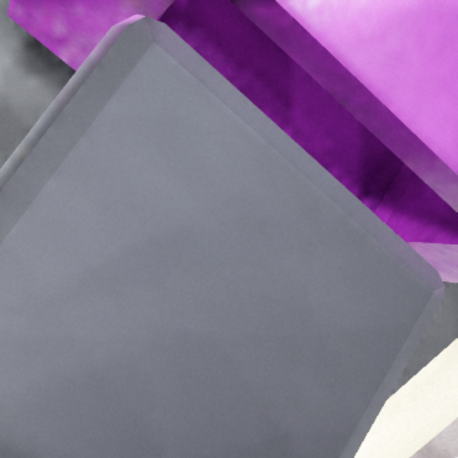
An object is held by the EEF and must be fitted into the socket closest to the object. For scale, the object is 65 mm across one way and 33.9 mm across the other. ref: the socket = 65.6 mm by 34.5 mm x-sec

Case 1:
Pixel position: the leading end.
(262, 162)
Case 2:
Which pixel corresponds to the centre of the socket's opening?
(299, 137)
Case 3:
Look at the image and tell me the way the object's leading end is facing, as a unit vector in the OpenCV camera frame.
[0.56, -0.80, 0.19]
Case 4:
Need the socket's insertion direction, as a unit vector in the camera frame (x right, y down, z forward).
[0.56, -0.82, 0.14]
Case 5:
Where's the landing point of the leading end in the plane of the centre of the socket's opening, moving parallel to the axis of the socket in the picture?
(296, 112)
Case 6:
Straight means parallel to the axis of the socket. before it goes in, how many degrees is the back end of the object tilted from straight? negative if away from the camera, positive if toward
+3°
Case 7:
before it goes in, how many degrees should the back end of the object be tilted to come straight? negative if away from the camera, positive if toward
-3°
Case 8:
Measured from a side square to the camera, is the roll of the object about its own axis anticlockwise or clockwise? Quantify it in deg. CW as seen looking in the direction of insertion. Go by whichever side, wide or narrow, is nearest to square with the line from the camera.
21 degrees clockwise
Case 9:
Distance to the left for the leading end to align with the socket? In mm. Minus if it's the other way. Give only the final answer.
-3.0
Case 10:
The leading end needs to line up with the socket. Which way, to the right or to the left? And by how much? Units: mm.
3.0 mm right
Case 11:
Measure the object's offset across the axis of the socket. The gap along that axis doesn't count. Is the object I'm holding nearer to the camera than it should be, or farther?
It's nearer than it should be.
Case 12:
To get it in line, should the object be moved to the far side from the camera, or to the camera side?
To the far side from the camera, 7.8 mm.
